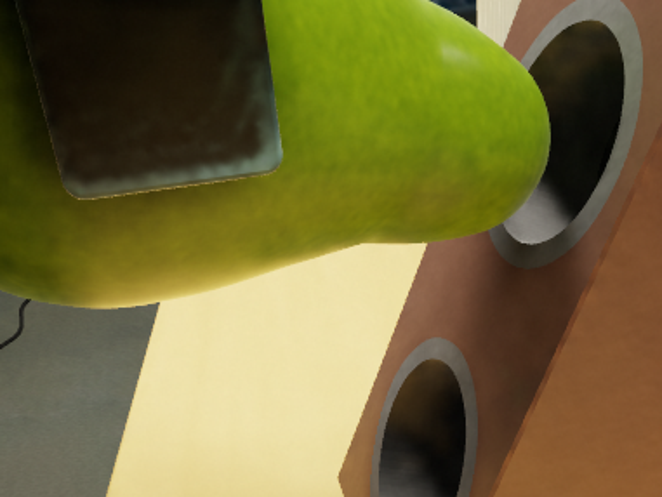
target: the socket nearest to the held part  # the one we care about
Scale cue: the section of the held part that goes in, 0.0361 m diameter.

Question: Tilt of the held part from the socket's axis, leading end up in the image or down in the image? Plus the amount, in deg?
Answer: Up, 3 degrees

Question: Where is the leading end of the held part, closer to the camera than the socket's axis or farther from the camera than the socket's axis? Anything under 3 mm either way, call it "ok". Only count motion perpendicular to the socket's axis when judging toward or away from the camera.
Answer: ok

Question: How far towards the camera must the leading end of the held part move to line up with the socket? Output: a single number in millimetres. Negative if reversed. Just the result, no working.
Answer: 0.2

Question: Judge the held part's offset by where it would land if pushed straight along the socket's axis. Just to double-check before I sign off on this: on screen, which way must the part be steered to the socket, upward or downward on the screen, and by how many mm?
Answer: Upward, 4.7 mm

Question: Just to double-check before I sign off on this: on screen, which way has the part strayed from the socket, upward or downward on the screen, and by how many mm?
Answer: Downward, 4.7 mm

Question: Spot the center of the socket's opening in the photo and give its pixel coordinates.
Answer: x=553, y=133

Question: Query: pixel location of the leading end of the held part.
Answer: x=532, y=157

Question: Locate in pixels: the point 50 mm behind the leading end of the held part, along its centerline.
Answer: x=228, y=84

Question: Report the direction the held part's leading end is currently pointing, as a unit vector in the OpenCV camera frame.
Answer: [0.89, 0.12, 0.43]

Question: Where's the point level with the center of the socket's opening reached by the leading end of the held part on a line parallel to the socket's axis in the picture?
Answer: x=544, y=161

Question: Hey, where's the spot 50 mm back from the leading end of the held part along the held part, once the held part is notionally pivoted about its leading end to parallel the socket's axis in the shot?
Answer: x=231, y=64
